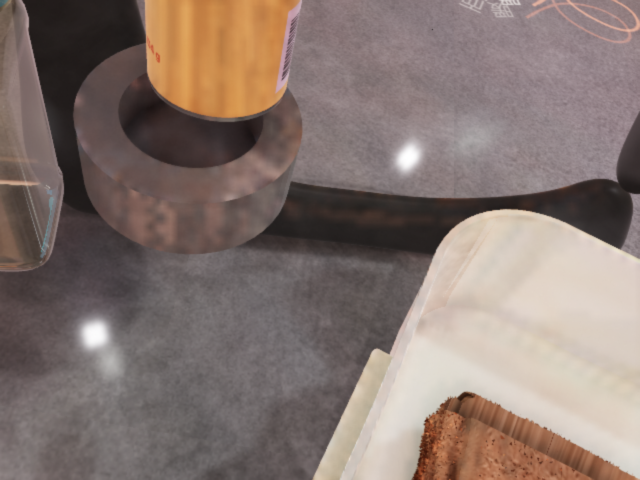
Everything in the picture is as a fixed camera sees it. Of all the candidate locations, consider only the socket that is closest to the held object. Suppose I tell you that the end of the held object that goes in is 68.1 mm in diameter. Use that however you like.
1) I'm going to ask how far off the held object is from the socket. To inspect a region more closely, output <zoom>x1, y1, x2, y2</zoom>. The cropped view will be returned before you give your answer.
<zoom>20, 0, 350, 330</zoom>
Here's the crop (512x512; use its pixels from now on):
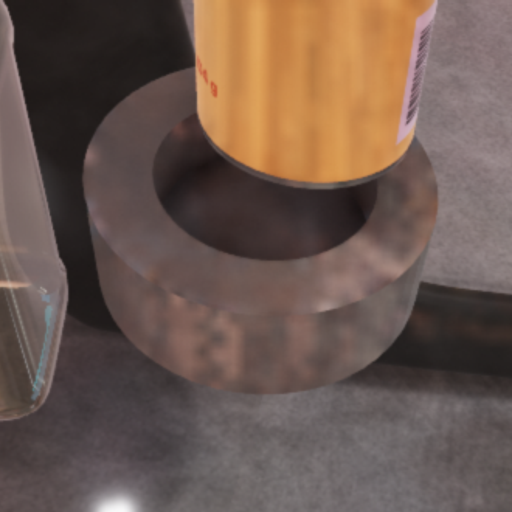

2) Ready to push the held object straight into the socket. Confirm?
Not yet. Swing the held object's upper end 5° toward the viewer, pivoting on its leading end. Shift the held object 11.3 mm to the left and 9.7 mm toward the viewer. Then push it straight in.
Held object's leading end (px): (307, 118)
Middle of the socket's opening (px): (268, 175)
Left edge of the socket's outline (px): (153, 163)
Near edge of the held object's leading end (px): (304, 189)
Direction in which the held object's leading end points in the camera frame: [-0.19, 0.62, 0.76]
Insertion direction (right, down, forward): [-0.20, 0.55, 0.81]
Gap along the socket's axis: 17.3 mm
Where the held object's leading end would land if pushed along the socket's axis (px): (304, 158)
